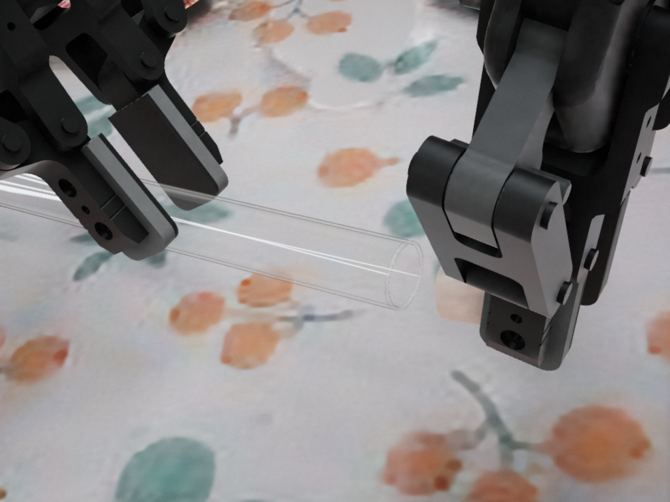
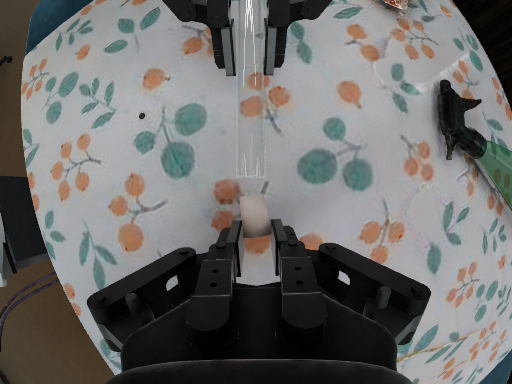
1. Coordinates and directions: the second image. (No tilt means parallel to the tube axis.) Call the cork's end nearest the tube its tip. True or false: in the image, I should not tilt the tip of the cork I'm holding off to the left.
True
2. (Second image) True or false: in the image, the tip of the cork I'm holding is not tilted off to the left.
False
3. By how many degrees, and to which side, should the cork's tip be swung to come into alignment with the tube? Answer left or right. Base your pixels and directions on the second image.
8.1 degrees, right
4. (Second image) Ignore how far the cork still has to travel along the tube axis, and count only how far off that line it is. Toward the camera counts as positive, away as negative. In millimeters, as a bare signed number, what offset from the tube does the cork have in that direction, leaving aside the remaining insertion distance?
-1.2
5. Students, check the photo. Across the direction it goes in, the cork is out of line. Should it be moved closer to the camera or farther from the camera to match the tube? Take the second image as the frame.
Closer
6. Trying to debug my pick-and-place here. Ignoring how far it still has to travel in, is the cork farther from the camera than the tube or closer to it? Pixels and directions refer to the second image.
Farther
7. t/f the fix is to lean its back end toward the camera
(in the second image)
false
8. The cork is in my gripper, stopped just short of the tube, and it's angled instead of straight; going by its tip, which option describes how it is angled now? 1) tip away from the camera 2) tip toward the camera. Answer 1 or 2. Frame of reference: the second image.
1
